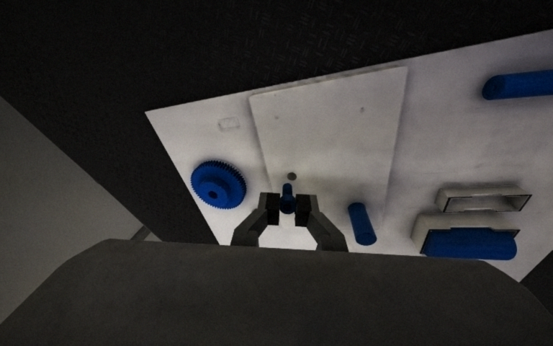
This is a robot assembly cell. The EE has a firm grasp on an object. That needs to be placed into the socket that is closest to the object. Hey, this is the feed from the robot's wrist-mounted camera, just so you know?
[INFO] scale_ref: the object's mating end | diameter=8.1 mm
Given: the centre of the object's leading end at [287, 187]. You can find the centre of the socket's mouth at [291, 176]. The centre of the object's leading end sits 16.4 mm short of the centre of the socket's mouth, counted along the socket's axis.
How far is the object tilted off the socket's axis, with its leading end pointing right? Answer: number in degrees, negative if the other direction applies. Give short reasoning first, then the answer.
Leading end at [287, 187]
20 mm back along its center line: [287, 200]
If it were straight, that would be at [284, 202]
The difference has a component of 2.8 px right
At about 1.31 px/mm, that's 2.8 / 1.31 = 2.1 mm
Its tail end leans asin(2.1 / 20) = 6° that way, so its leading end points left
So: -6
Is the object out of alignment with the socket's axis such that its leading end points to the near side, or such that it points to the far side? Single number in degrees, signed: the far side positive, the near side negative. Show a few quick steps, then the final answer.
If it were straight, the object would be seen about 38° from end-on
It's seen about 32° from end-on
Its tail end leans 38 - 32 = 6° to the near side, so its leading end points to the far side
So: 6
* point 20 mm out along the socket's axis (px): [289, 189]
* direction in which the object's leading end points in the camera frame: [0.04, -0.45, 0.89]
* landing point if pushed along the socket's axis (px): [289, 176]
